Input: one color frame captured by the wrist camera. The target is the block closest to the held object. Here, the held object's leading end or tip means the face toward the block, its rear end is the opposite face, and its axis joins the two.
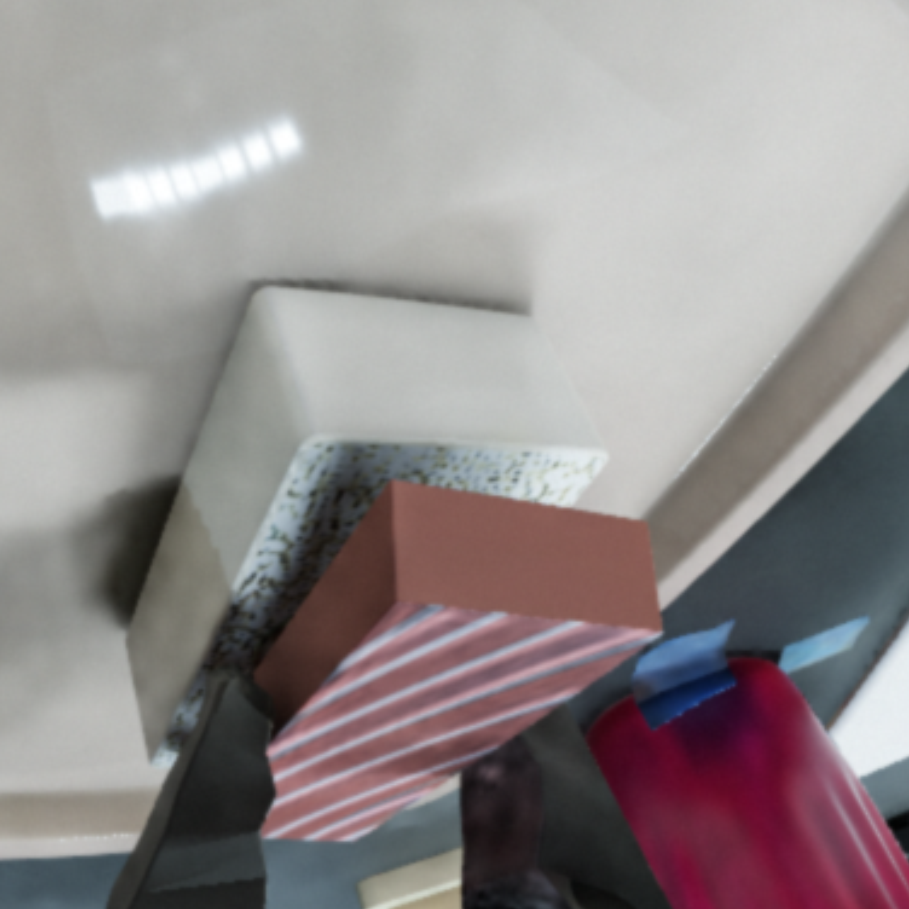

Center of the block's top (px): [347, 643]
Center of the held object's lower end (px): [364, 672]
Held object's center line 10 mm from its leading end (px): [368, 757]
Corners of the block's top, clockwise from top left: [314, 442], [622, 461], [366, 756], [142, 778]
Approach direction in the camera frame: [-0.26, -0.84, 0.47]
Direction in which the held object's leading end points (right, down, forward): [-0.03, -0.91, 0.42]
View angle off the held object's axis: 68 degrees
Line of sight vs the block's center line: 64 degrees
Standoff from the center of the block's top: 7.9 mm
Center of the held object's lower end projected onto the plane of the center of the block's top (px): [345, 613]
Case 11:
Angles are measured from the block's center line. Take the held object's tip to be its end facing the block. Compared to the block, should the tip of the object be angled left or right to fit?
Left.
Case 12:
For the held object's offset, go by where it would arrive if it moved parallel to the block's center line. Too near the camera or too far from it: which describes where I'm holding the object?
Too near the camera.
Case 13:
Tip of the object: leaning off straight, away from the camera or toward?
Toward
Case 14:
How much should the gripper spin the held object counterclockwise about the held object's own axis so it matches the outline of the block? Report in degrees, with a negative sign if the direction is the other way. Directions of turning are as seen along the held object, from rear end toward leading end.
-4
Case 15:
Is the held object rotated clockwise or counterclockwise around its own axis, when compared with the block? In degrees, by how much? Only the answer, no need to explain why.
Counterclockwise, 4 degrees
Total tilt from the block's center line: 14 degrees
